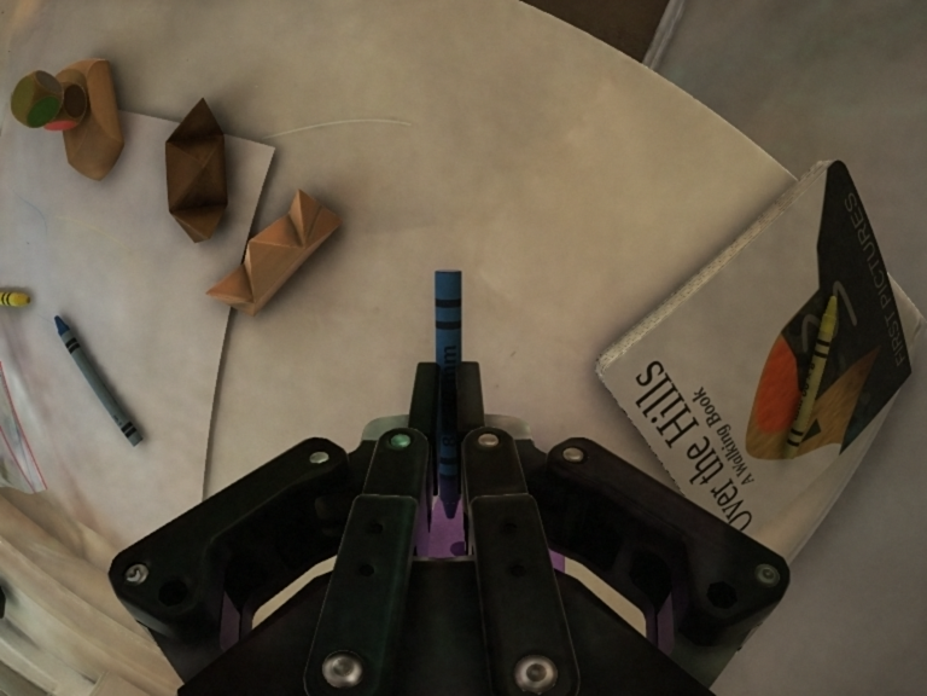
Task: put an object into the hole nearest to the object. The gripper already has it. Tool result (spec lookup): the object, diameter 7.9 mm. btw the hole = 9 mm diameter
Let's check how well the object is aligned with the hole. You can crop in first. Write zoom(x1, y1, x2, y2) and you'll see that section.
zoom(390, 450, 530, 590)
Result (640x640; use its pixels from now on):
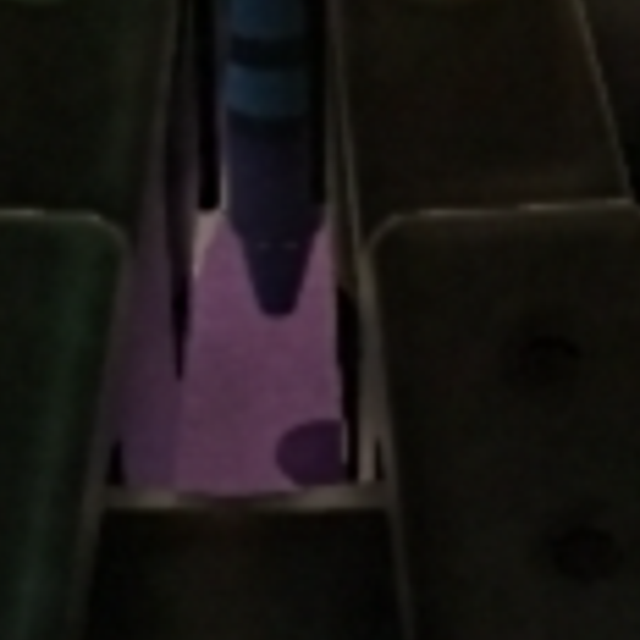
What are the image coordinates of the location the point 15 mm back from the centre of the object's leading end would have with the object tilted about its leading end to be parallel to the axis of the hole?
(292, 155)
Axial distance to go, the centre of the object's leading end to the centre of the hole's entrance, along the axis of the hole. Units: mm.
8 mm
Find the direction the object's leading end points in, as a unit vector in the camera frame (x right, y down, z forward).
[0.00, 0.97, 0.26]
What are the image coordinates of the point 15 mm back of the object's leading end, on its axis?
(275, 153)
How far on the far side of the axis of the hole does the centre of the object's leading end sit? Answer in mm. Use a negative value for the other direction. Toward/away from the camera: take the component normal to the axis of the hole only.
7
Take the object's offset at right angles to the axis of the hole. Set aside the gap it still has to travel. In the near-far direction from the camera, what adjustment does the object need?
Move it nearer the camera.
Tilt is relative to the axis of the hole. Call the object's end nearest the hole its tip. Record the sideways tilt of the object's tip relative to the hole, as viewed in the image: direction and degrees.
Right, 5°
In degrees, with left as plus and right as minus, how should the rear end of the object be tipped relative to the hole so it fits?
-5°
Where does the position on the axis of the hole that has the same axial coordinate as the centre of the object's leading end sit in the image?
(343, 376)
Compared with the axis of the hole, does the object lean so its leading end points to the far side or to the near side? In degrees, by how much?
1° to the near side
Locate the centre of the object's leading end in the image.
(277, 313)
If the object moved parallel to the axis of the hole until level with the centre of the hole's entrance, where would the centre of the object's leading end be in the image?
(269, 393)
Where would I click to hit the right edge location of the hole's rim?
(391, 462)
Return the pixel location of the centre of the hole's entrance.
(333, 456)
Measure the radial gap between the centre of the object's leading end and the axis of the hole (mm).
9
